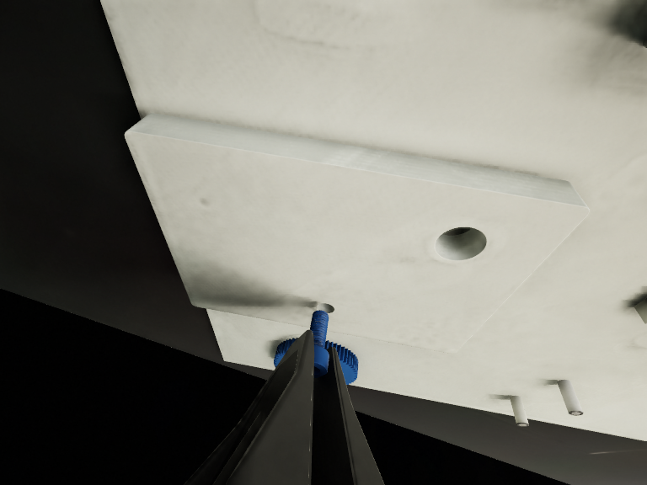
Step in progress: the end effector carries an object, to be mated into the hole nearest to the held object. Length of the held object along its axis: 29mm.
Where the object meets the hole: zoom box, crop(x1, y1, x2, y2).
crop(260, 270, 360, 370)
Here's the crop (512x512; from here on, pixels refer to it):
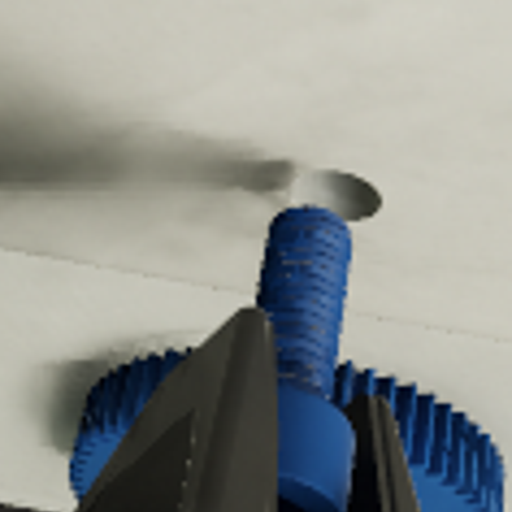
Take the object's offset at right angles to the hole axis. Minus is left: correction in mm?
2 mm
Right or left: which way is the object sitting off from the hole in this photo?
left
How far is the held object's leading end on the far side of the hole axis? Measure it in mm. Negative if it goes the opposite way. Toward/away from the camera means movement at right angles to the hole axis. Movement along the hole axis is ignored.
-3
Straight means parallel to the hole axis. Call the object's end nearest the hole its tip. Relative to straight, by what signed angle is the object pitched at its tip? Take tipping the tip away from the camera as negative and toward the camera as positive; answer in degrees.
-8°
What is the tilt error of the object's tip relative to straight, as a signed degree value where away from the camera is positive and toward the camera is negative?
+8°
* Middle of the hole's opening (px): [335, 197]
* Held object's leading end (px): [310, 233]
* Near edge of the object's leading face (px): [315, 206]
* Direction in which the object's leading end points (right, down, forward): [0.12, -0.61, 0.78]
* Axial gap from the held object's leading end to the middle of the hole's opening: 6 mm
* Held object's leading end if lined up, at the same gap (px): [326, 253]
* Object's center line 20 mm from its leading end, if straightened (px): [275, 437]
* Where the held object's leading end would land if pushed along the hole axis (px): [320, 178]
